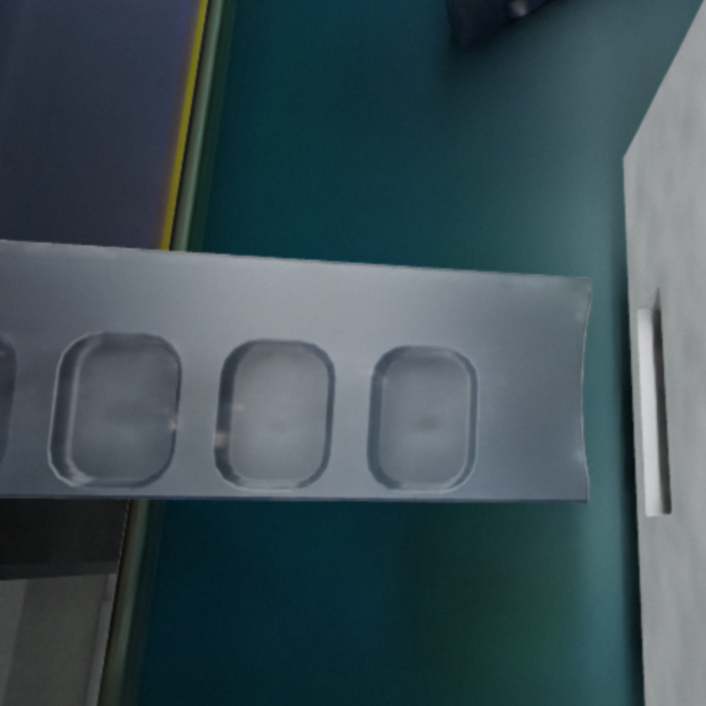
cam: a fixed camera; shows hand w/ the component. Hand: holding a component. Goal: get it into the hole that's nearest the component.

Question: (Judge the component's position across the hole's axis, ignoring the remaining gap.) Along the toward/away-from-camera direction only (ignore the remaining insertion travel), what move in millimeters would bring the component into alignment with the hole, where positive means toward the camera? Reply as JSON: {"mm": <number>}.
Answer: {"mm": -3}
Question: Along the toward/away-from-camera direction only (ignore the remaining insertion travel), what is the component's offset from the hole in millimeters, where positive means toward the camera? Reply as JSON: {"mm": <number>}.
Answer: {"mm": 3}
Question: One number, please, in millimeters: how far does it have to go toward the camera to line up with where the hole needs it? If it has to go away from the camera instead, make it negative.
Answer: -3 mm
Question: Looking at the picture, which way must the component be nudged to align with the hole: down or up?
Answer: Down
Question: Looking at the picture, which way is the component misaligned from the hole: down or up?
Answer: Up
